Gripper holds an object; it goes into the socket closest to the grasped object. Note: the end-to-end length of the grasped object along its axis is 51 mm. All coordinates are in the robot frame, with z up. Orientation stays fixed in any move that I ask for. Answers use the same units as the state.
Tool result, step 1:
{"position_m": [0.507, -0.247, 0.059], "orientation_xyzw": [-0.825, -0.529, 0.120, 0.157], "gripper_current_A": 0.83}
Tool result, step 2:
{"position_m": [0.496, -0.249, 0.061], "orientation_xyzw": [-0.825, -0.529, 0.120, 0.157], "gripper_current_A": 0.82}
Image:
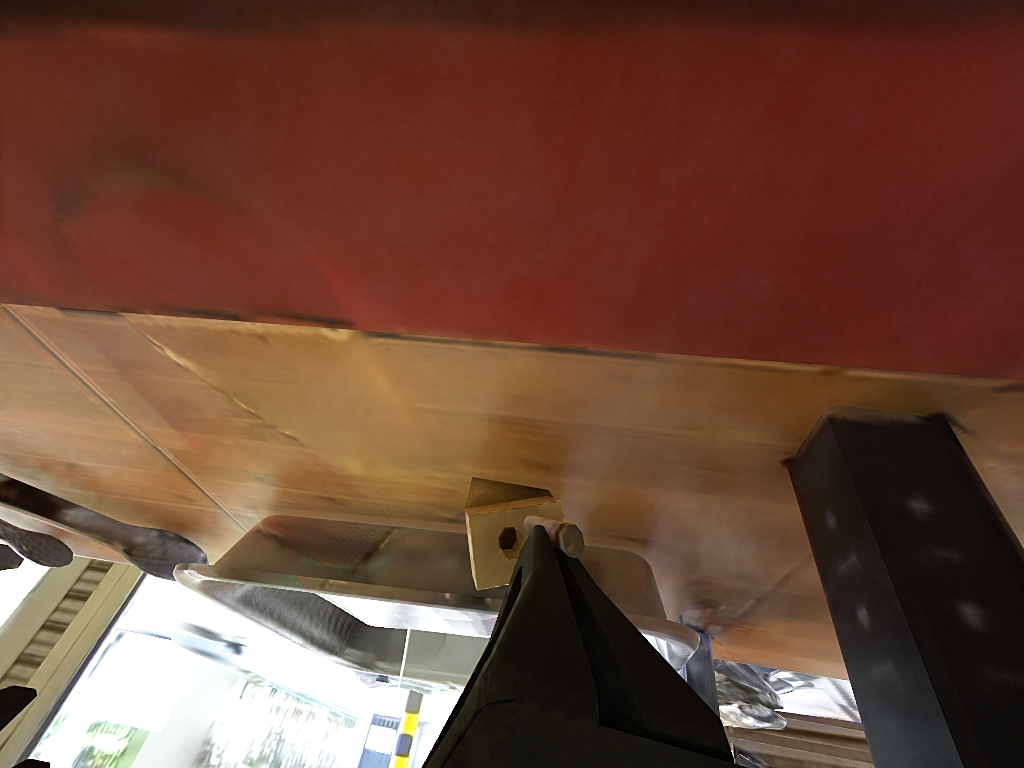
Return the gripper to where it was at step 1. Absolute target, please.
[0.507, -0.247, 0.059]
